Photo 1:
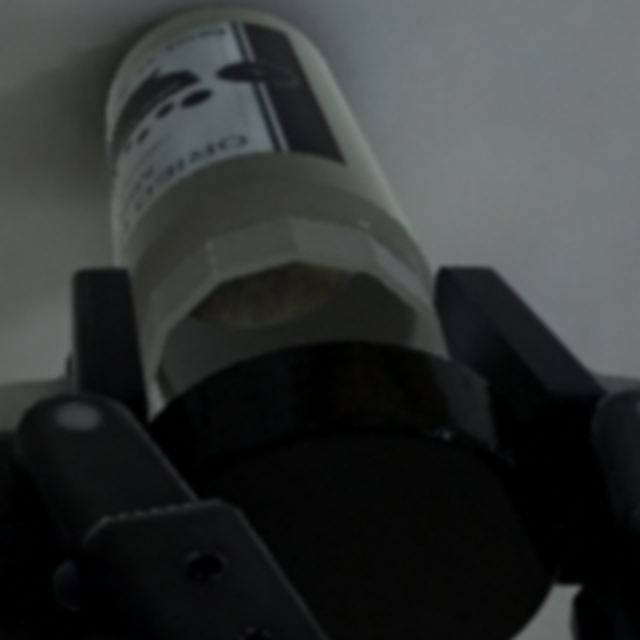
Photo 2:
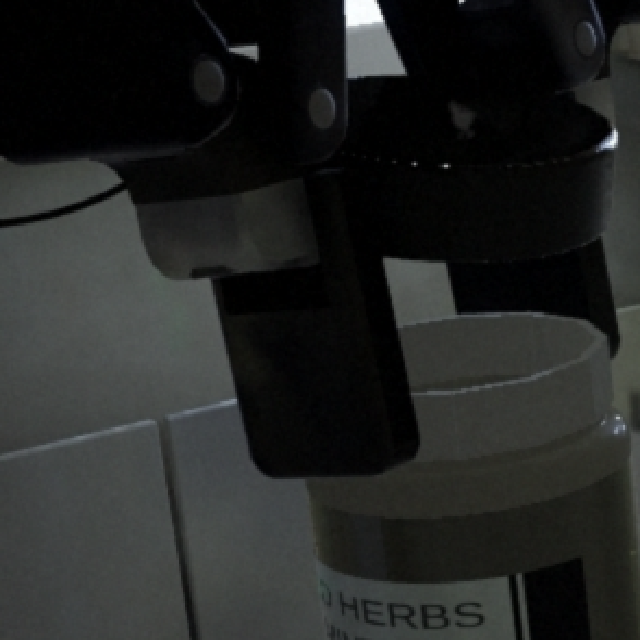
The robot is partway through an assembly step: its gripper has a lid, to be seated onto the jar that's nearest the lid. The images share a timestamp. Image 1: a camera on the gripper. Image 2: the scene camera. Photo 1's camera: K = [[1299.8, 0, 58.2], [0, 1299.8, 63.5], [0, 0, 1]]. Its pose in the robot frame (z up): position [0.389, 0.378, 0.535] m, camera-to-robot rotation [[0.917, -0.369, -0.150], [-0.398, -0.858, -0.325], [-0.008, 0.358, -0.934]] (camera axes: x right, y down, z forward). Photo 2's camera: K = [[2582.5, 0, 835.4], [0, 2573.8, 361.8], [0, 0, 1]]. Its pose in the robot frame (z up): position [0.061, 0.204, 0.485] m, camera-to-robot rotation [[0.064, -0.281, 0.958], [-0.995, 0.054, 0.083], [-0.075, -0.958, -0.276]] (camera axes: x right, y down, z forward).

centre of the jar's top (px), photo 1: (296, 388)
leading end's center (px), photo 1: (322, 488)
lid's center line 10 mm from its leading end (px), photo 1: (340, 566)
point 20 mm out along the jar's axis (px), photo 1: (325, 497)
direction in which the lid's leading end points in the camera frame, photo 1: [-0.01, -0.52, 0.85]
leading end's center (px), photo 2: (435, 207)
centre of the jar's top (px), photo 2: (456, 351)
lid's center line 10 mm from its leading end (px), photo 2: (439, 131)
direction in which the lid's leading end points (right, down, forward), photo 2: [-0.10, 0.94, 0.34]
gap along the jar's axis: 19 mm
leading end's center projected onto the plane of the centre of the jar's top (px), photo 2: (453, 352)
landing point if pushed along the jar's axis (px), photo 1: (294, 386)
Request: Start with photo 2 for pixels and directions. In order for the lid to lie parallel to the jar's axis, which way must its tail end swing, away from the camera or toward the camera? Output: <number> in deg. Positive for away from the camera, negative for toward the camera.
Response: +5.6
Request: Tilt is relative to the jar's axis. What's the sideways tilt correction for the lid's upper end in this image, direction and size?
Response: Left, 9.0°
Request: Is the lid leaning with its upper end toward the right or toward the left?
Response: Its upper end is leaning toward the right.
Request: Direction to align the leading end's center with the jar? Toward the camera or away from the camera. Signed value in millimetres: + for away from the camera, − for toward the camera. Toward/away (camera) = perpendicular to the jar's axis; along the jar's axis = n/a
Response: 0
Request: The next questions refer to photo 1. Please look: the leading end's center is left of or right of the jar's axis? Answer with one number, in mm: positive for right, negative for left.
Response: 0
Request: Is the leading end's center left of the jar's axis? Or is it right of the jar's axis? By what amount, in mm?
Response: 0 mm
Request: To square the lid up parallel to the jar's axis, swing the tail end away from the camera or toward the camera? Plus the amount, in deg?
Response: 10.4° toward
